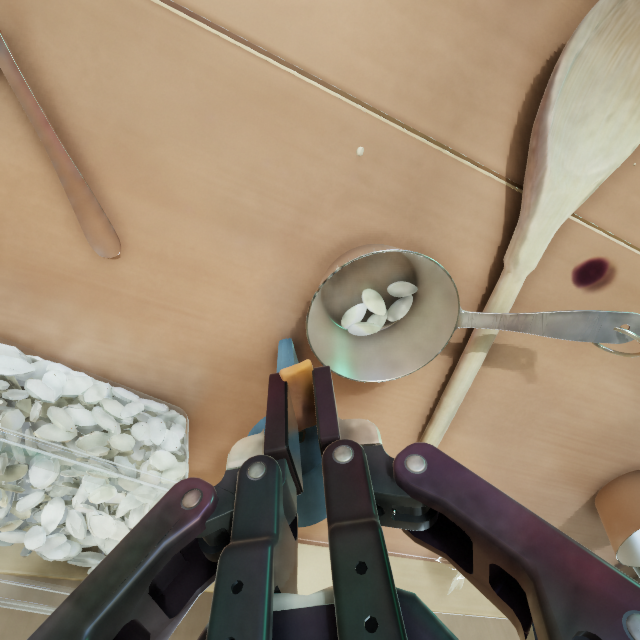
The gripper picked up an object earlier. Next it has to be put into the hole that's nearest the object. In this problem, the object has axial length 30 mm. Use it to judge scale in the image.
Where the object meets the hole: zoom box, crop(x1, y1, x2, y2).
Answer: crop(230, 340, 370, 480)
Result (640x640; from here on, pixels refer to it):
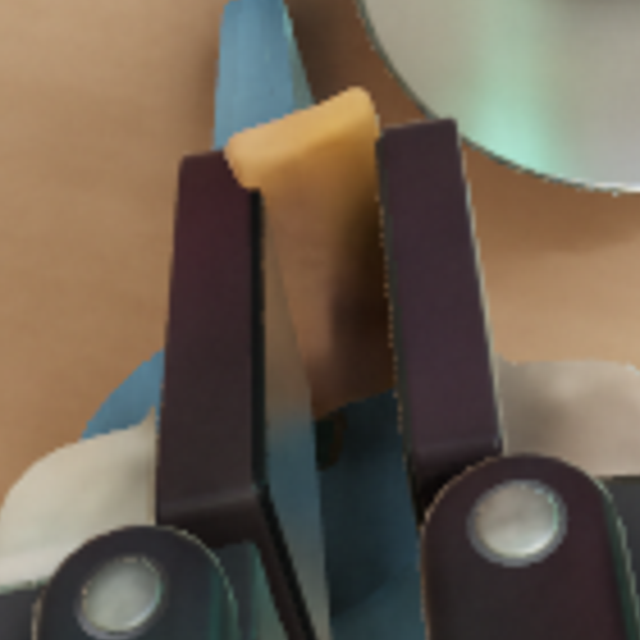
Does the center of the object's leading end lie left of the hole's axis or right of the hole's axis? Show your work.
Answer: Leading end at (357, 395), hole at (262, 457)
Gap along the axis ≈ 4.4 mm
Pushed straight in, it lands at (367, 428)
Its miss has a component of 108.6 px right
Scale that way ≈ 11.47 px/mm
Offset = 108.6 / 11.47 = 9.5 mm
Answer: Right
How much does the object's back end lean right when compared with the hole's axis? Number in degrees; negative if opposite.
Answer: +5
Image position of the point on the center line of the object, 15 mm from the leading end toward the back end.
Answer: (330, 262)
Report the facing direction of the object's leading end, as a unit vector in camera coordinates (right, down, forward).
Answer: [0.13, 0.87, 0.48]
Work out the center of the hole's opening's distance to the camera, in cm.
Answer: 16.3 cm
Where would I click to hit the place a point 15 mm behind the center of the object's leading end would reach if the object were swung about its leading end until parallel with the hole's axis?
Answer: (318, 272)
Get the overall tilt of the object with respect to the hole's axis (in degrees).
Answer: 6°
